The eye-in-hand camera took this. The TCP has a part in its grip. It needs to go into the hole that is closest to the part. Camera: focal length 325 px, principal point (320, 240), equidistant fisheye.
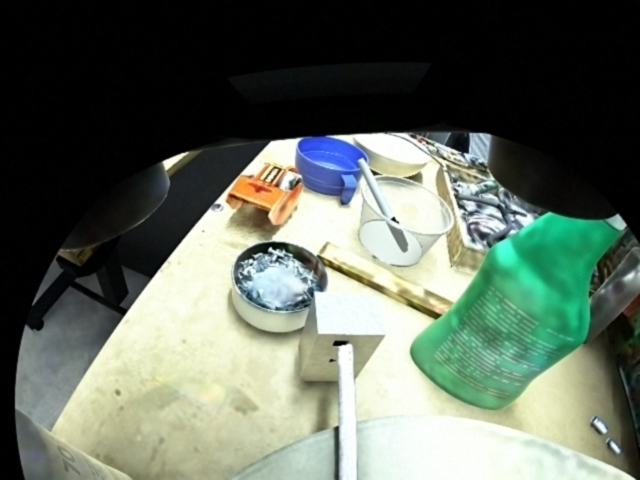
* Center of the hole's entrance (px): (340, 343)
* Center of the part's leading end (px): (345, 346)
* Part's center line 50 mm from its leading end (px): (347, 422)
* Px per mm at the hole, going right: 1.5
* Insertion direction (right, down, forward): [-0.08, -0.67, 0.74]
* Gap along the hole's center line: 7.1 mm
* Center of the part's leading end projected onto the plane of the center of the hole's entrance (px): (344, 337)
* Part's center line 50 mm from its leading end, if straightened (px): (356, 422)
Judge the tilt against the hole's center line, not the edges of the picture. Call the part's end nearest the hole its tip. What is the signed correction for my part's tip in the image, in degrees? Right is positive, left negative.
-6°
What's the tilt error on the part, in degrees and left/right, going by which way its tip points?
6° right
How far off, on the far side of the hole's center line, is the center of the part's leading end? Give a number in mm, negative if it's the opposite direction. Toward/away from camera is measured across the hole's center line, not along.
-7.2
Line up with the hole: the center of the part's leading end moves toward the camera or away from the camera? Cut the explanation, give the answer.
Away
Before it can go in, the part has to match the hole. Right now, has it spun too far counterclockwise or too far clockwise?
counterclockwise
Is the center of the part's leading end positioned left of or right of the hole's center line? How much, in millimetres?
Right, 3.0 mm
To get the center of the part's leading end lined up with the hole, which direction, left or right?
Left
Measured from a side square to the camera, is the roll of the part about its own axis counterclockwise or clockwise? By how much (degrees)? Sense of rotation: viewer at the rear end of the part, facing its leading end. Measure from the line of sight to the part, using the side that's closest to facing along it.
Hard to tell from this view: somewhere between 11° counterclockwise and 45° counterclockwise. I'd look again from closer, or from another side.
